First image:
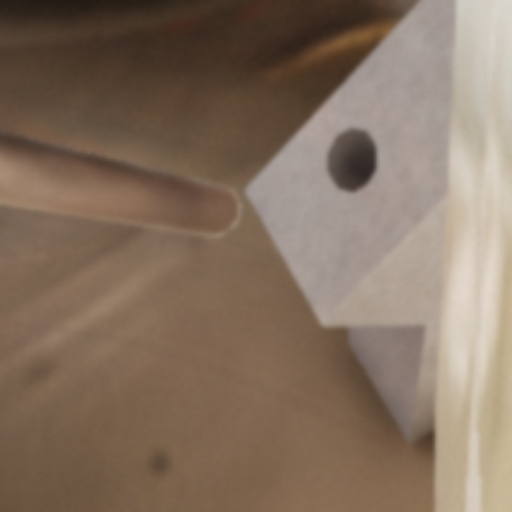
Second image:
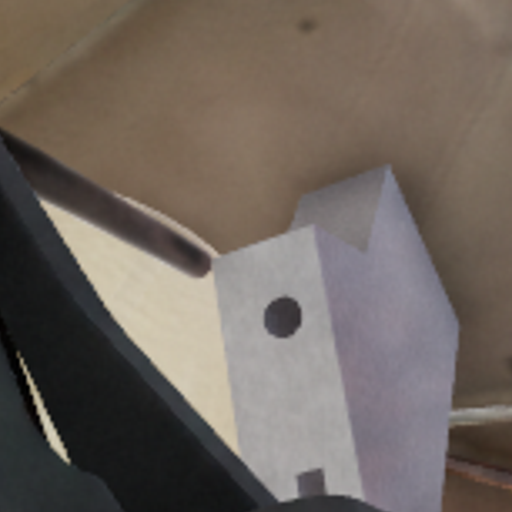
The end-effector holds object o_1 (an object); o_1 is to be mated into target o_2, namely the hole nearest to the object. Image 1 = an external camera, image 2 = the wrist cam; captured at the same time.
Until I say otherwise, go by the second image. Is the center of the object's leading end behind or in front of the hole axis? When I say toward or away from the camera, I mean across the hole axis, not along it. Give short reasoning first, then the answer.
The second image: leading end at (204, 267), hole at (282, 317)
The first image: leading end at (232, 213), hole at (351, 160)
Let g be the gap along the axis, d the offset away from the second image's camera, and s the offset downward in the second image
s ≈ -2.0 mm
In the second image it looks 14.3 mm out along the axis: 0.49 g + 0.87 d + 0.01 s = 14.3
In the first image it looks 9.6 mm out along the axis: 0.61 g - 0.24 d - 0.75 s = 9.6
Solving: g = 16.2 mm, d = 7.4 mm
So: Behind
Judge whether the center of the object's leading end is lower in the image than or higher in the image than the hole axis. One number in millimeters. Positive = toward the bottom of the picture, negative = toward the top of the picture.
-2.0
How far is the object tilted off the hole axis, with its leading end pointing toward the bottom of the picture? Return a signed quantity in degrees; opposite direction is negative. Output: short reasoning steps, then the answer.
Leading end at (204, 267)
30 mm back along its center line: (103, 214)
If it were straight, that would be at (98, 217)
The difference has a component of 4.7 px toward the top of the picture
At about 7.22 px/mm, that's 4.7 / 7.22 = 0.7 mm
Its tail end leans asin(0.7 / 30) = 1° that way, so its leading end points toward the bottom of the picture
So: +1
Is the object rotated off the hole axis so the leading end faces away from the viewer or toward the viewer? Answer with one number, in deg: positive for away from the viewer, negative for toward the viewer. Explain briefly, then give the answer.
If it were straight, the object would be seen about 33° from end-on
It's seen about 32° from end-on
Its tail end leans 33 - 32 = 1° toward the viewer, so its leading end points away from the viewer
So: +1
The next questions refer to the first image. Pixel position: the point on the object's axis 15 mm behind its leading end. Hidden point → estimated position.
(99, 191)
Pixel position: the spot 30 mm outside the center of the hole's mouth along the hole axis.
(137, 106)
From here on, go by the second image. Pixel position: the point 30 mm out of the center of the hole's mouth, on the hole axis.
(189, 274)
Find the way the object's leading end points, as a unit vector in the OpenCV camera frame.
[0.47, 0.41, 0.78]
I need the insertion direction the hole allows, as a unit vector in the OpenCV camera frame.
[0.50, 0.39, 0.77]
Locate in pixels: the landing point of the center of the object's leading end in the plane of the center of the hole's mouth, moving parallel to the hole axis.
(252, 289)
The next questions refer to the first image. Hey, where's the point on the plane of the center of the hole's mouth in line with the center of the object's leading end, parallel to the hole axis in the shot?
(336, 227)
